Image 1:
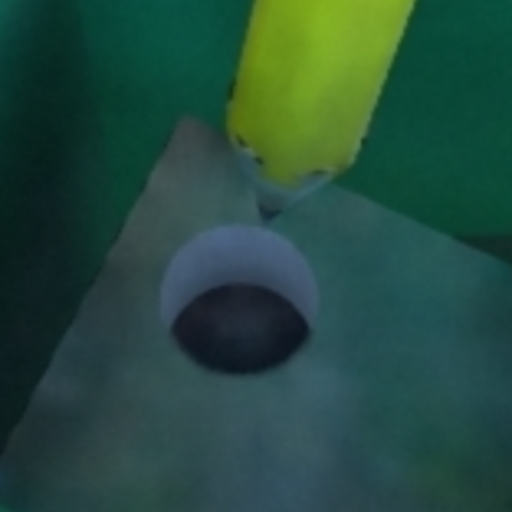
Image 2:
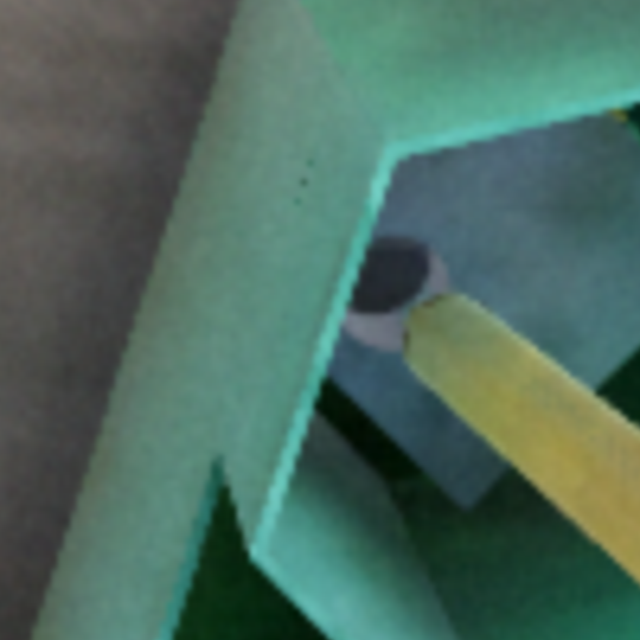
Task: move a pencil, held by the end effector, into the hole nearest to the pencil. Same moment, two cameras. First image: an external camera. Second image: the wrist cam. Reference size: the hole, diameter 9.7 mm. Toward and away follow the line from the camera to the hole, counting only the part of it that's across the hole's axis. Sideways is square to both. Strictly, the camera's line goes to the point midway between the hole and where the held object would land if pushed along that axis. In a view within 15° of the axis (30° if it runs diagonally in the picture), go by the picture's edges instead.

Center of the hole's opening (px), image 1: [238, 299]
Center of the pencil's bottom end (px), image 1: [266, 217]
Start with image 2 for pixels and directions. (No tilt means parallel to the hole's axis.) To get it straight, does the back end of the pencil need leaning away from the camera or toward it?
Away from the camera
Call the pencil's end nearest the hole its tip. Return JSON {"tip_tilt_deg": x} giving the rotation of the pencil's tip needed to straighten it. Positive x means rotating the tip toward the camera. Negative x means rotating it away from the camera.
{"tip_tilt_deg": 3}
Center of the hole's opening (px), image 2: [392, 292]
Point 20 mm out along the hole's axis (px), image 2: [426, 353]
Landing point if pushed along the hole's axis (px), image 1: [265, 286]
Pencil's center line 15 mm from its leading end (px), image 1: [295, 124]
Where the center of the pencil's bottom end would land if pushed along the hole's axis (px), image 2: [390, 270]
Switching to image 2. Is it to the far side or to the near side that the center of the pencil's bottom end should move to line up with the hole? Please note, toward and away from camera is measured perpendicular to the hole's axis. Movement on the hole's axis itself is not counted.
Far side
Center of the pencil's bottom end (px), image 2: [411, 307]
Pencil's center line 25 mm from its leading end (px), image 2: [473, 361]
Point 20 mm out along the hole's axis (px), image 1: [236, 185]
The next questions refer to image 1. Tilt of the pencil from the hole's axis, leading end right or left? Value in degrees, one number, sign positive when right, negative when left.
-6
